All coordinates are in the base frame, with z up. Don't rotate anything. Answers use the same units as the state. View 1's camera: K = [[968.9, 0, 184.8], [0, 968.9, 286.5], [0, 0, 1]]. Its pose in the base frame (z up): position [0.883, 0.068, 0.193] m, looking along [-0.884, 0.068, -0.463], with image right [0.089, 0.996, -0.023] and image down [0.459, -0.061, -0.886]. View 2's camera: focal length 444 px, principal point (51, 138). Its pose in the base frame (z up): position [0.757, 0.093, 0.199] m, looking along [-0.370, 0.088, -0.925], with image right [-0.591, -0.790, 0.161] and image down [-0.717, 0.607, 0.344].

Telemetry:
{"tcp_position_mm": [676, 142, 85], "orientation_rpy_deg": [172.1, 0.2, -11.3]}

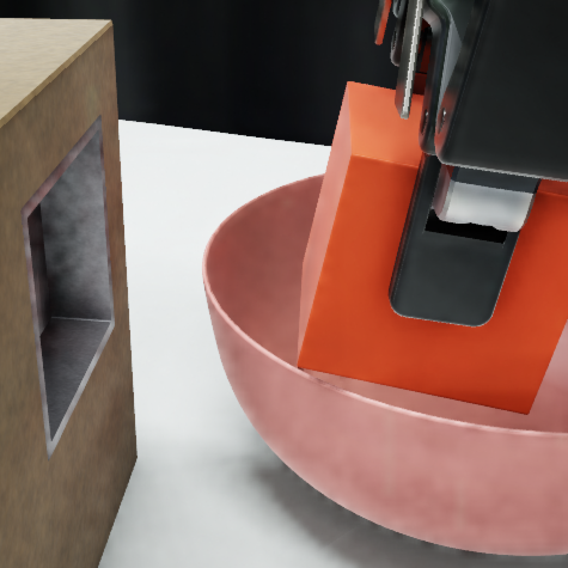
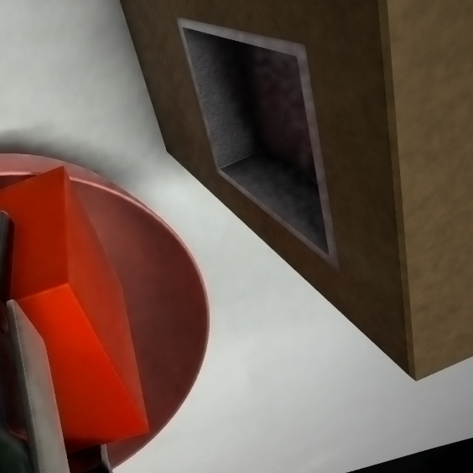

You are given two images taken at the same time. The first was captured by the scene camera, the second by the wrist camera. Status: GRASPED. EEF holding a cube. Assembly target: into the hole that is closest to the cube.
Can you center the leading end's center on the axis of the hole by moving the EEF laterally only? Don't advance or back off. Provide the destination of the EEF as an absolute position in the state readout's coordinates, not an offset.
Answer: [698, 136, 76]
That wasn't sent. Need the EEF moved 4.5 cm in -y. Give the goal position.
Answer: [676, 97, 85]
